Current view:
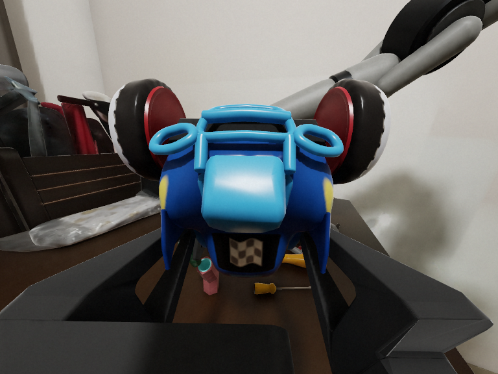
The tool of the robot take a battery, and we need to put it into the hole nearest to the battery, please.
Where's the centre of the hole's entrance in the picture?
[204, 264]

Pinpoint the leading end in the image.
[196, 262]

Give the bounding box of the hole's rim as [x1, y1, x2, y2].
[199, 259, 210, 270]

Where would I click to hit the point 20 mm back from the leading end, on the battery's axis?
[191, 255]

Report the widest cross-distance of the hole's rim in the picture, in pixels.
13 px

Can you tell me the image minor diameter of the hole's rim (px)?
10 px

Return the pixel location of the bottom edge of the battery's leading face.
[195, 267]

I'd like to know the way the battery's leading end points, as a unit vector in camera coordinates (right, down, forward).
[0.08, 0.75, 0.66]

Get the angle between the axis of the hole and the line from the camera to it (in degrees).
30°

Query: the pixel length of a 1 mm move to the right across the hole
0.7

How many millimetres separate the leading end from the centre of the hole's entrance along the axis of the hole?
Hard to tell at this size: probably 8 to 36 mm. A closer look would settle it.

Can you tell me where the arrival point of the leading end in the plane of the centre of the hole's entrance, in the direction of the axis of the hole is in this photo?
[201, 269]

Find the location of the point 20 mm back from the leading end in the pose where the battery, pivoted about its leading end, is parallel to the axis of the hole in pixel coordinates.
[191, 255]

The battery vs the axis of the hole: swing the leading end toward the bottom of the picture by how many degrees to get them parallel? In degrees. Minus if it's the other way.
0

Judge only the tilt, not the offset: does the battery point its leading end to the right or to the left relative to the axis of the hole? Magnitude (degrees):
Left, 1°

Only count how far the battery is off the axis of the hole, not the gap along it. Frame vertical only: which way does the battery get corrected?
Toward the top

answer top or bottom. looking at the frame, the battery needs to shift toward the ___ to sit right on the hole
top
